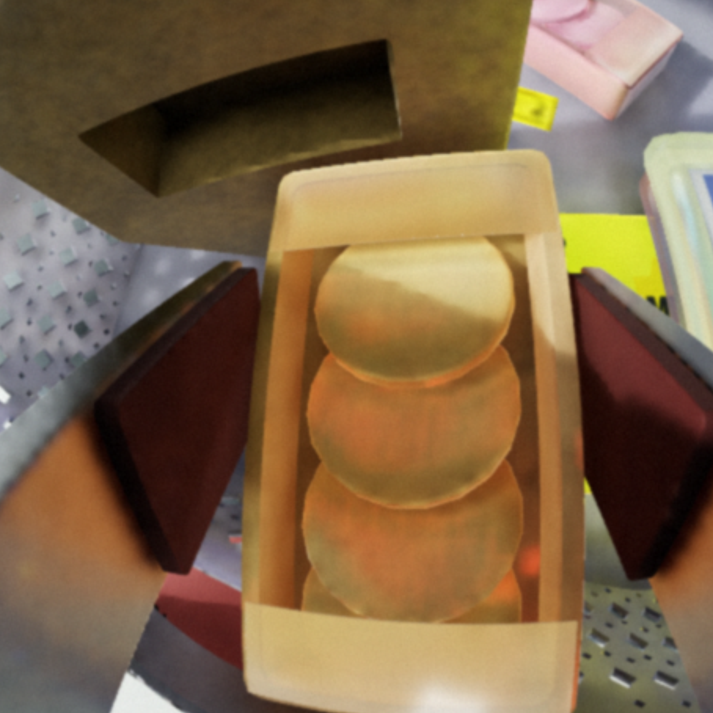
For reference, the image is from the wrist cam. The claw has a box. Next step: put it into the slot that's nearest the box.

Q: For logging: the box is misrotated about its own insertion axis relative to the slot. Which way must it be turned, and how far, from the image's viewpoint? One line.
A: clockwise 4 degrees
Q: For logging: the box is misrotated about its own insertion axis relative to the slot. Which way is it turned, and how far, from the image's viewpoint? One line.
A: counterclockwise 4 degrees
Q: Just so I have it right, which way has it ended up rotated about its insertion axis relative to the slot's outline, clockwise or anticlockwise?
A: Anticlockwise
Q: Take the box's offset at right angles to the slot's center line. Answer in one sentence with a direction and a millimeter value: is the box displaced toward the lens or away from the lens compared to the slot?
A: It is displaced 16 mm away from the lens.
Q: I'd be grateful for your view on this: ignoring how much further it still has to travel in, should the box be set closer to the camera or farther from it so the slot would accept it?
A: closer
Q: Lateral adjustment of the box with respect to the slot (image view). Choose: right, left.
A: Left
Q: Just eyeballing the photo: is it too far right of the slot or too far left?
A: It's too far right.
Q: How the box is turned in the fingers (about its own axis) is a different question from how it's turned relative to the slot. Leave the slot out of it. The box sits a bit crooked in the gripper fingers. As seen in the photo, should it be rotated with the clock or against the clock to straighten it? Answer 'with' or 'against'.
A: with
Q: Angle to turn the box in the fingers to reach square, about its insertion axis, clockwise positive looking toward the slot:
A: +10°
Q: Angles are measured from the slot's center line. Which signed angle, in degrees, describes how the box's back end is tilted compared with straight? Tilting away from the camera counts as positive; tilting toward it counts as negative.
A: -7°
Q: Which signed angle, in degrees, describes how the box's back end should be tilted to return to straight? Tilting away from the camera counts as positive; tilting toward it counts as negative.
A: +7°
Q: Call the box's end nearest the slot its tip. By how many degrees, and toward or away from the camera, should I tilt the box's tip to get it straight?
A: 7 degrees, toward the camera.
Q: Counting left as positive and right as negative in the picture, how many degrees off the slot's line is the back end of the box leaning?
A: 9°
